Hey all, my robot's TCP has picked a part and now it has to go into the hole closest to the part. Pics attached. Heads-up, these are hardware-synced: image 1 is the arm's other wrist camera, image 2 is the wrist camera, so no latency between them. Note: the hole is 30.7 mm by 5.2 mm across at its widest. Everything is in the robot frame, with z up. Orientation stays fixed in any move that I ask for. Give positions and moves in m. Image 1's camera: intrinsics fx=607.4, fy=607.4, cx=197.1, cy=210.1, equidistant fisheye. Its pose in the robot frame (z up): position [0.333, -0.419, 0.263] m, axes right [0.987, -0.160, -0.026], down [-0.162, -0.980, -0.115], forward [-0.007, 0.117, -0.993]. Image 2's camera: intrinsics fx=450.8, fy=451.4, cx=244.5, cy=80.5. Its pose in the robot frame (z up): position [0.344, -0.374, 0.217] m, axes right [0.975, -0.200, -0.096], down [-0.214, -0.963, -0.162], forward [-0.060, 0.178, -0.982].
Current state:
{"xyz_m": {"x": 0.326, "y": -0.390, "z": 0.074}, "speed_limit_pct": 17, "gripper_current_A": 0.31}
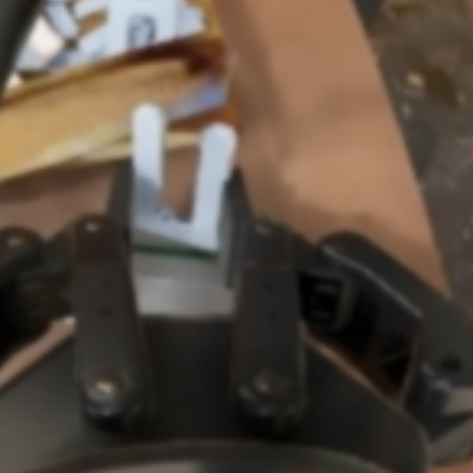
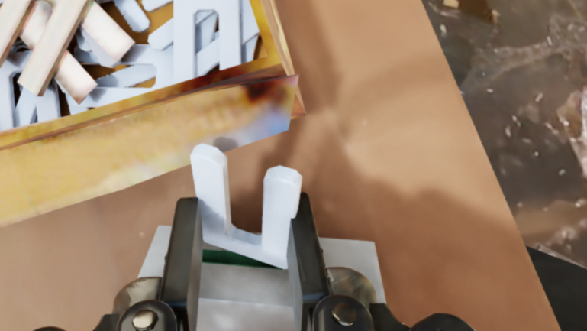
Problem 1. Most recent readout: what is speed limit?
17%
